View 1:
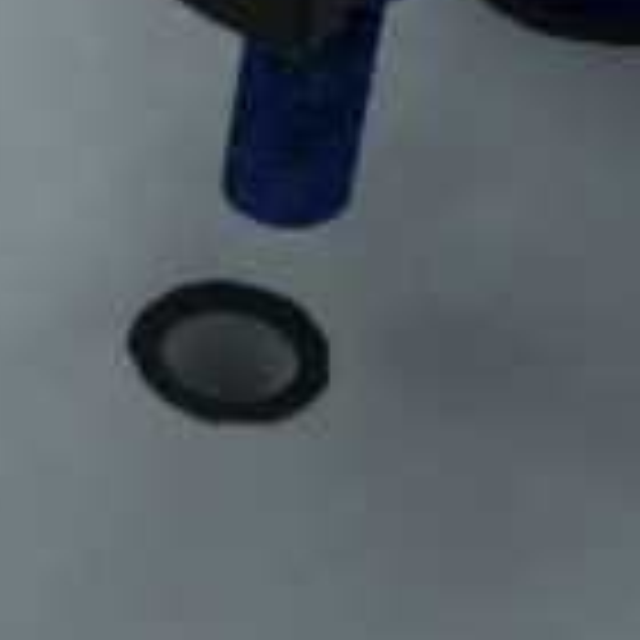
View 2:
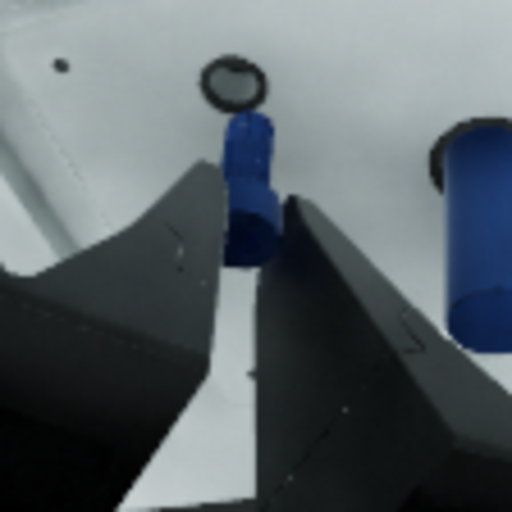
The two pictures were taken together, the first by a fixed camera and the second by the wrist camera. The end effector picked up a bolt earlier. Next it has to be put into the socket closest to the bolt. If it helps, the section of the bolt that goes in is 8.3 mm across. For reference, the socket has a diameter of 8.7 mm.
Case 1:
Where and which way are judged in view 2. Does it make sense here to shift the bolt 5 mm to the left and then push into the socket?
No. Tilt the bolt's back end 3.7 degrees to the left, pivoting on its leading end. Then make that move, and guide it straight in.
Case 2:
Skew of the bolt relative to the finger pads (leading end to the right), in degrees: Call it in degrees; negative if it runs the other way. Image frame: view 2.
-0.4
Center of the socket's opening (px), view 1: (230, 351)
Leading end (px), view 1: (285, 191)
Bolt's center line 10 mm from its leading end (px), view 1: (307, 71)
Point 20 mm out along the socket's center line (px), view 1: (271, 133)
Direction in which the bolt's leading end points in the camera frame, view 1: [-0.07, 0.71, 0.70]
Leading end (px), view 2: (250, 129)
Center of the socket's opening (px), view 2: (233, 85)
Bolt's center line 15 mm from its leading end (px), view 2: (244, 185)
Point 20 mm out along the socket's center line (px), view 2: (216, 155)
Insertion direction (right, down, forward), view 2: [0.14, -0.50, 0.85]
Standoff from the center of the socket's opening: 11 mm
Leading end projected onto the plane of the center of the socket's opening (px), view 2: (258, 92)
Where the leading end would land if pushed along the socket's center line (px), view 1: (262, 309)
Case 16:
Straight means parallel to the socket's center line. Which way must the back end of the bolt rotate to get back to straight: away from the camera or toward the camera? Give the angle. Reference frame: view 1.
Toward the camera, 3.9°
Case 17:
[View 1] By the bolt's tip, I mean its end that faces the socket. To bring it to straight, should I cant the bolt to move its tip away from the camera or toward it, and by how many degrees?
Tip away from the camera, 3.9°
